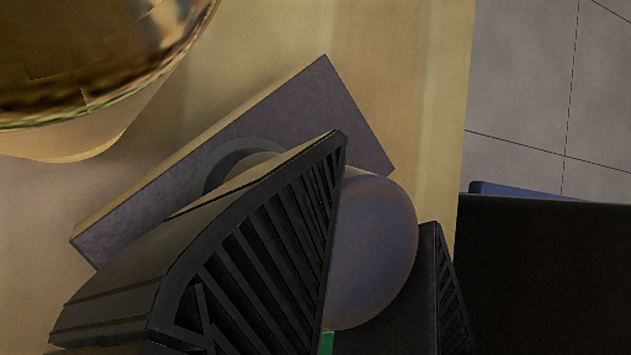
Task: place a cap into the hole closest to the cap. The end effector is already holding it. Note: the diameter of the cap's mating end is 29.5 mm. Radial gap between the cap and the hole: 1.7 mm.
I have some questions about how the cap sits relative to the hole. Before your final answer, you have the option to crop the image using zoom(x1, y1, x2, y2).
zoom(160, 30, 480, 350)
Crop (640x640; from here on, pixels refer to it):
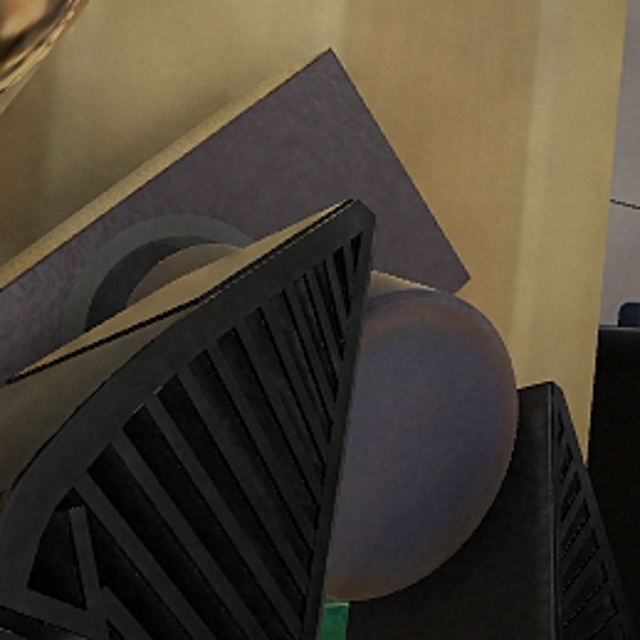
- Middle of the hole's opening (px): [188, 338]
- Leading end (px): [207, 334]
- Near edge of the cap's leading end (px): [118, 322]
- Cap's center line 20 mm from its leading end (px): [276, 379]
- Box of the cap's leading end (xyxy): [117, 243, 288, 423]
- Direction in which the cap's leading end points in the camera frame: [-0.52, -0.23, 0.82]
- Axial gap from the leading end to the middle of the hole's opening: 14.4 mm
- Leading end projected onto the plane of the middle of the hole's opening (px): [174, 329]
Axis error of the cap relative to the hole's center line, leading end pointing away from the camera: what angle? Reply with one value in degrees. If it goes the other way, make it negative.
-7
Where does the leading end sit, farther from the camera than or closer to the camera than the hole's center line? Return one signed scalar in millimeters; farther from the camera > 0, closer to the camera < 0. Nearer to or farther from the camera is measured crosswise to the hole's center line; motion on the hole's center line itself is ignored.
-2.5
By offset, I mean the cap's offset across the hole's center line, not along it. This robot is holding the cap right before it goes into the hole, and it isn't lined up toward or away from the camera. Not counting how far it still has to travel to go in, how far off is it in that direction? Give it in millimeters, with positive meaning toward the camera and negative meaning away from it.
+2.5 mm
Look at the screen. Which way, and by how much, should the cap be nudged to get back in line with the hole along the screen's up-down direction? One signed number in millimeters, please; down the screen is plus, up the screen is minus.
+1.0 mm
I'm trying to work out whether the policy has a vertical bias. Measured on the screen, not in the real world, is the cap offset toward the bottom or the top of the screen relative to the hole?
Top
